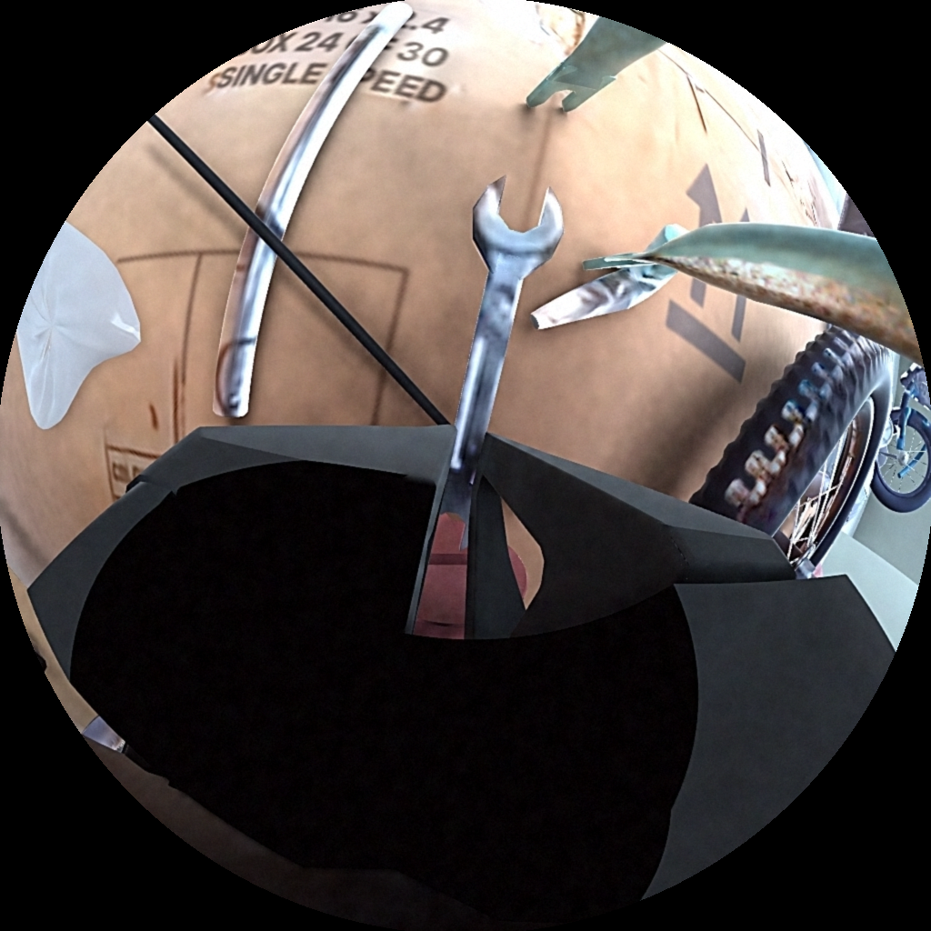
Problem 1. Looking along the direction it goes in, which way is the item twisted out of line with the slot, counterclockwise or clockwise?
It's twisted 13° clockwise out of line.
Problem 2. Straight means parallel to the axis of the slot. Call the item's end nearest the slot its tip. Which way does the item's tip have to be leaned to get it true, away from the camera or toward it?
Toward
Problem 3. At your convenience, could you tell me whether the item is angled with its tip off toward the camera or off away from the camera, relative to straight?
Away
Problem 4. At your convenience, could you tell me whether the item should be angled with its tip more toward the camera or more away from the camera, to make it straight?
Toward
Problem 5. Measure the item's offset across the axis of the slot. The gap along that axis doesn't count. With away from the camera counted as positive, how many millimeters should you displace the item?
-3.4 mm
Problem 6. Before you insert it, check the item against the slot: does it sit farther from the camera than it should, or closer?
Farther
